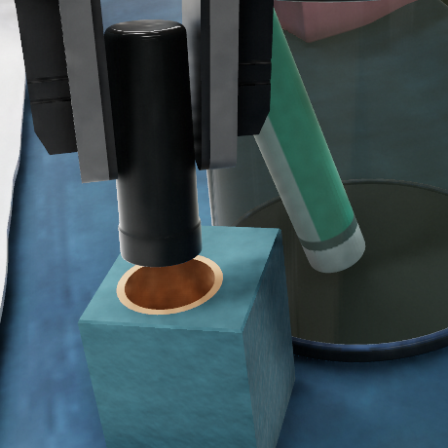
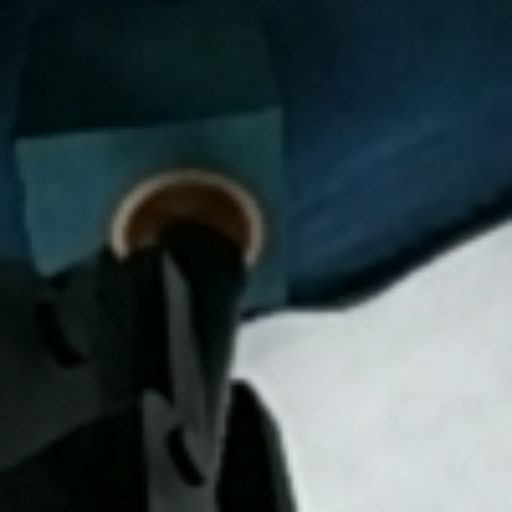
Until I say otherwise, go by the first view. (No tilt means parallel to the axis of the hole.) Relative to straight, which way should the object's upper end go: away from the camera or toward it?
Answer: Its upper end should go toward the camera.

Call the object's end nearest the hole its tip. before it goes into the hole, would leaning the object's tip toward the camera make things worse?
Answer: yes

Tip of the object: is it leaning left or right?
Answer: Left.

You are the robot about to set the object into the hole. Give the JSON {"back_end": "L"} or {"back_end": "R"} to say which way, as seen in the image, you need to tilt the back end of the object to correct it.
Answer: {"back_end": "L"}
